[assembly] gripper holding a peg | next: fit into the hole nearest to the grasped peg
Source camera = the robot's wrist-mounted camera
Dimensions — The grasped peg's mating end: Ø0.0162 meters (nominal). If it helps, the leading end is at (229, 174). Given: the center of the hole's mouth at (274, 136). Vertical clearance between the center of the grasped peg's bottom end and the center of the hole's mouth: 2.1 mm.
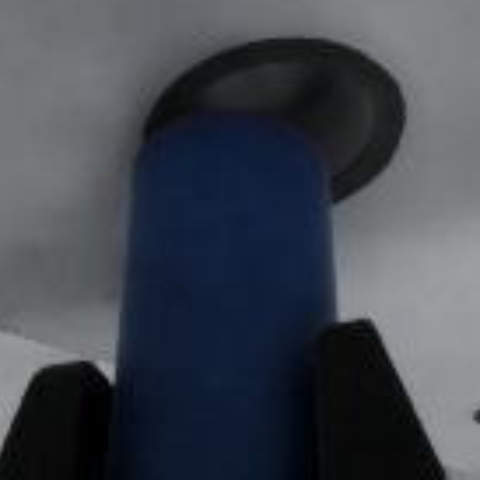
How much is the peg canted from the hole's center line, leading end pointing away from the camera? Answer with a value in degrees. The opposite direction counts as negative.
+2
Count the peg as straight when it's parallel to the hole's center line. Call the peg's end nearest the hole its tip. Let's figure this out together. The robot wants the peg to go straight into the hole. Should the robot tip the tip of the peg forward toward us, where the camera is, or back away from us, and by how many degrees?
Forward toward us, 2 degrees.
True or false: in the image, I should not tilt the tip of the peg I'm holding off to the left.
False
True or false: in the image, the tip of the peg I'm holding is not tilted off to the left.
True
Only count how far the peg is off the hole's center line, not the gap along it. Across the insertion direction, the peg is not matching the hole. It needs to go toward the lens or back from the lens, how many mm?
Toward the lens, 1.1 mm.
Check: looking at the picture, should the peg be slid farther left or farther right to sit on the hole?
Farther right
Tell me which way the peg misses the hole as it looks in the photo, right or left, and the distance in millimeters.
Left, 4.2 millimeters
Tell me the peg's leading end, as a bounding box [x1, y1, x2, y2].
[130, 105, 328, 237]
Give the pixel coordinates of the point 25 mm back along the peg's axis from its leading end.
(232, 453)
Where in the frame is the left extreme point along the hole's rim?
(173, 155)
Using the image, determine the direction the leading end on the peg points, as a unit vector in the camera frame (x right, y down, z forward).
[0.04, -0.64, 0.77]
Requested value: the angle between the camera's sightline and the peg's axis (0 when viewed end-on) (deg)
48°
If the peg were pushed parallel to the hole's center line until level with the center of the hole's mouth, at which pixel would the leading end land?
(225, 155)
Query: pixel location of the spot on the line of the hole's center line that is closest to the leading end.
(278, 155)
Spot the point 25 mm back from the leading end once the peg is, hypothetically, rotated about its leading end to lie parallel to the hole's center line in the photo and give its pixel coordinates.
(280, 452)
